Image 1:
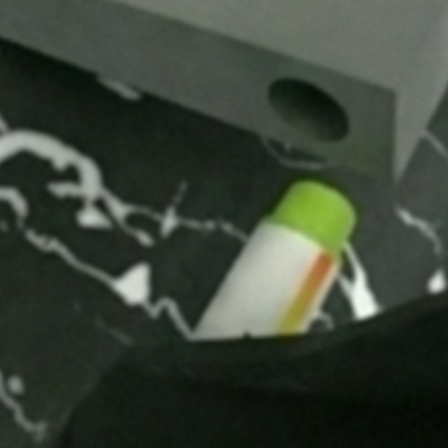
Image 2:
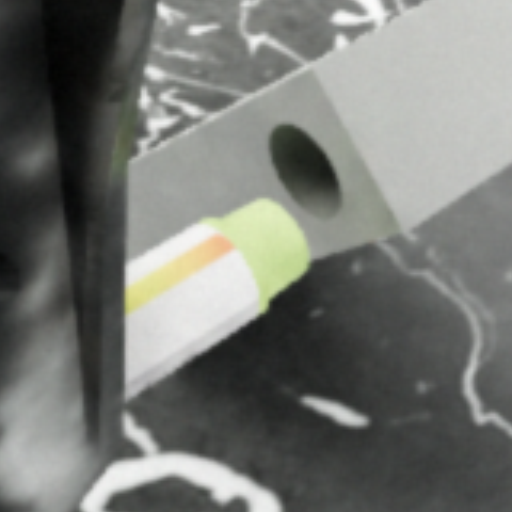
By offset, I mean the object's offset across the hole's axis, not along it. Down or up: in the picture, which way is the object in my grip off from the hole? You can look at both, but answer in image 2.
down
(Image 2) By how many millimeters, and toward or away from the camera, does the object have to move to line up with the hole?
6 mm away from the camera.
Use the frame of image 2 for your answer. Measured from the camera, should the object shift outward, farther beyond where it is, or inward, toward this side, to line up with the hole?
Outward
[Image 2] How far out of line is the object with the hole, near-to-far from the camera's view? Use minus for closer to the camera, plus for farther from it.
-6 mm
